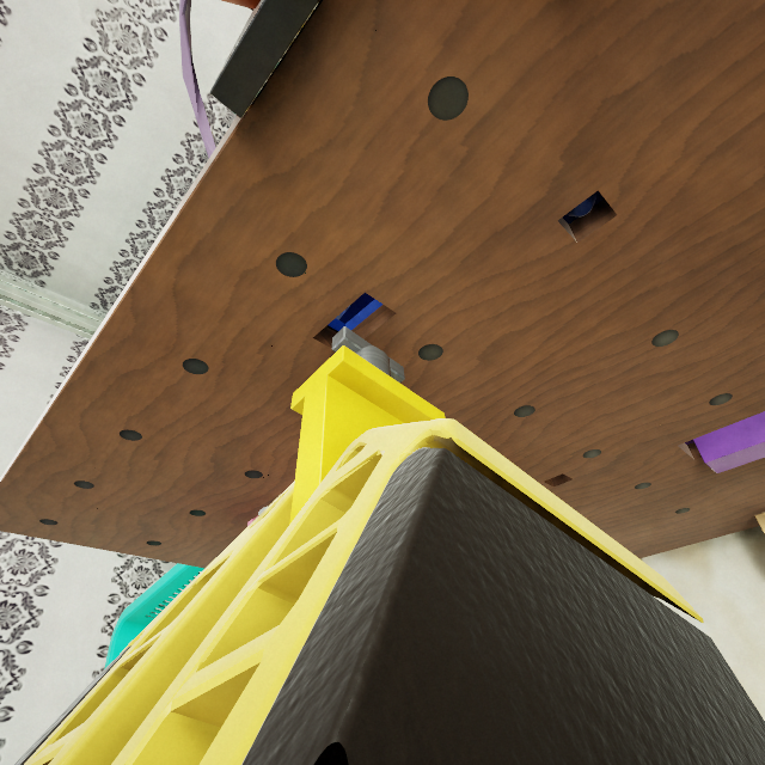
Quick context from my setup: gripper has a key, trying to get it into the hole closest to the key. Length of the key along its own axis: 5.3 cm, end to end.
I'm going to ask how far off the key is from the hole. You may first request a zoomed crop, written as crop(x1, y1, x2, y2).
crop(180, 130, 520, 470)
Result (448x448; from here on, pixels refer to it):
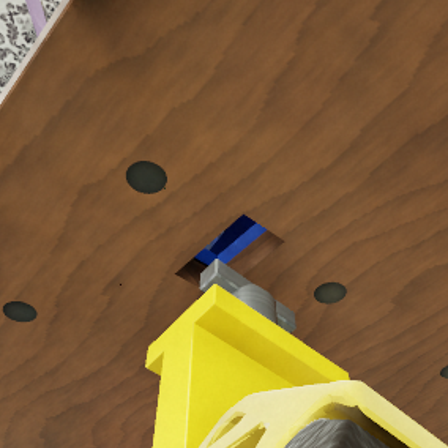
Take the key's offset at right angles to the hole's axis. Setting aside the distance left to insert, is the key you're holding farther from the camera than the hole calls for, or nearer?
Nearer
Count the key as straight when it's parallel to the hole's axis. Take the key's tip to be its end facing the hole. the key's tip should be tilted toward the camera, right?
yes
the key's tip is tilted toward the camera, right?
no
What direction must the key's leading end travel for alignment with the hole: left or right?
Left
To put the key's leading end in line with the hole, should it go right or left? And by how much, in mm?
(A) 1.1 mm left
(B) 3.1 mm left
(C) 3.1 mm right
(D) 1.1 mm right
B
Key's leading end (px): x=248, y=293
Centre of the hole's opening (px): x=228, y=257
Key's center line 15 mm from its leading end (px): x=251, y=361
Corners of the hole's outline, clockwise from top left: x=175, y=274, x=243, y=214, x=284, y=240, x=215, y=295
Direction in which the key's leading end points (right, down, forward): [-0.04, -0.66, 0.75]
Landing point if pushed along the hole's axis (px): x=246, y=239
